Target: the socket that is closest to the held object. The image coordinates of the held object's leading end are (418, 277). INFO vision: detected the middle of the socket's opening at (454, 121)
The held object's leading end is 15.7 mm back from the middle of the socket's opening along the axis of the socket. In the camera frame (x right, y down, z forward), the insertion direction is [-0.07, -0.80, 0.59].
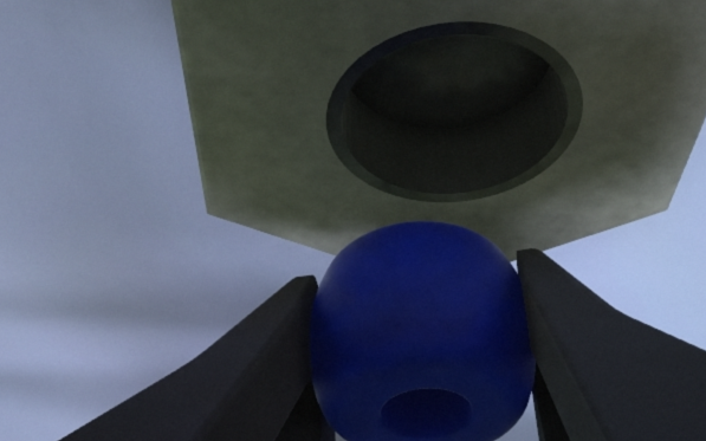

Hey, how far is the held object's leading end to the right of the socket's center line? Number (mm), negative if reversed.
-6.7
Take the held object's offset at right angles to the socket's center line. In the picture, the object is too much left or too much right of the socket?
Too much left
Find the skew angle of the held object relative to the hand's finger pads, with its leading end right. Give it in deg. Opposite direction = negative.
0.4
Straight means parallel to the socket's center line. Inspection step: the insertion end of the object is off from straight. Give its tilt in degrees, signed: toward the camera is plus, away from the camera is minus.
-4.6°
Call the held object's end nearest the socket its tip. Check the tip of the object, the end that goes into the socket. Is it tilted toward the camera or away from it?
Away from it
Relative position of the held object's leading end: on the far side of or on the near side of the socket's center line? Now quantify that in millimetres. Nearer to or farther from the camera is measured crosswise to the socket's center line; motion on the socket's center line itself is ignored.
12.5 mm to the far side
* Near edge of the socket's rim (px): (449, 34)
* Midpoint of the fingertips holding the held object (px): (421, 303)
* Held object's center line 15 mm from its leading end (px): (423, 371)
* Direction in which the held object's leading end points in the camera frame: [-0.05, -0.75, 0.65]
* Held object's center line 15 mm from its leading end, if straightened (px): (425, 376)
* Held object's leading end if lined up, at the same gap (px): (465, 214)
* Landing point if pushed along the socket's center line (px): (411, 186)
